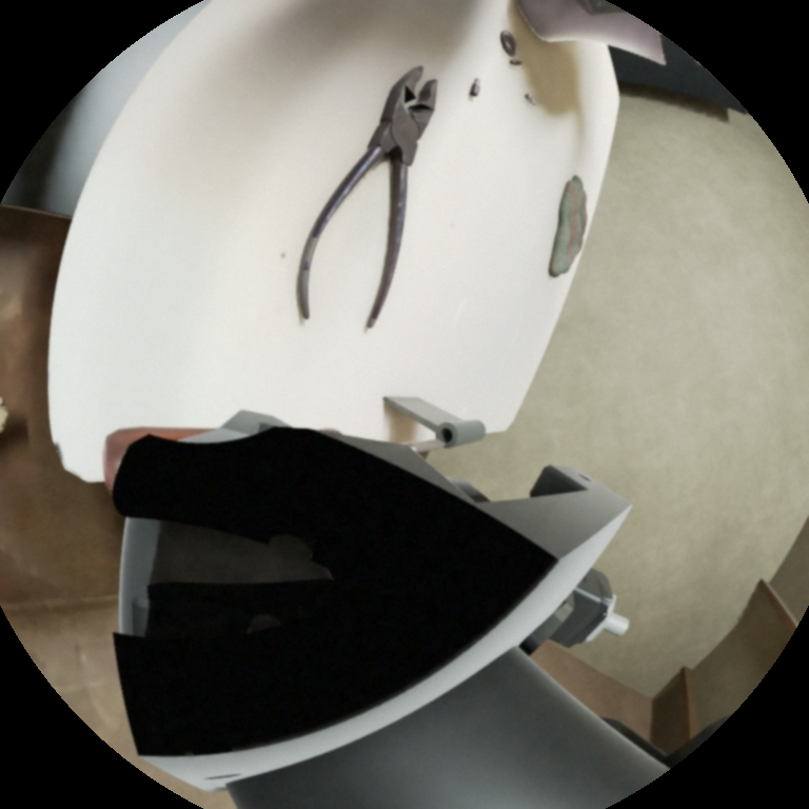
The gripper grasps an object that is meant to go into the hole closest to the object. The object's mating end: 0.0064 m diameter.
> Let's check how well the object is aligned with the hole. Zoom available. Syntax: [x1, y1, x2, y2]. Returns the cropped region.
[400, 370, 510, 480]
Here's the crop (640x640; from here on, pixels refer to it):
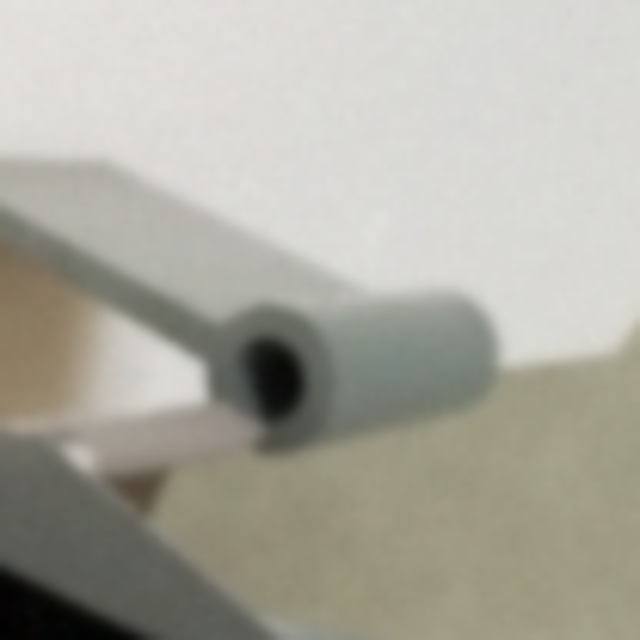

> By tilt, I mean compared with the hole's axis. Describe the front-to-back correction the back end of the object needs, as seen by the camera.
Leaning away from the camera

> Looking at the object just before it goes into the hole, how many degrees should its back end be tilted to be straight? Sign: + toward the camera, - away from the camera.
-2°
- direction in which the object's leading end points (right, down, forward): [0.59, 0.05, 0.81]

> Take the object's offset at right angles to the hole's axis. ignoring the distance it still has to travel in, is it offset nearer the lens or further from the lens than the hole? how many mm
further from the lens, 2 mm

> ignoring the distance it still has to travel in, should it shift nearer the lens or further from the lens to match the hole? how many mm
nearer the lens, 2 mm
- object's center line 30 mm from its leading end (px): [118, 444]
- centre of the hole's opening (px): [268, 379]
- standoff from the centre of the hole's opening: 0 mm
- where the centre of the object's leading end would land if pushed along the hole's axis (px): [259, 429]

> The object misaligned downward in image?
Yes

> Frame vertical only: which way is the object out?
Toward the bottom

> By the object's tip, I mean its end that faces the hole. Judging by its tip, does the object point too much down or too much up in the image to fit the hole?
down

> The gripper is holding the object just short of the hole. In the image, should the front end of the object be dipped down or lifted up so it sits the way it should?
up
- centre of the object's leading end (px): [258, 429]
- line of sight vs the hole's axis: 30°
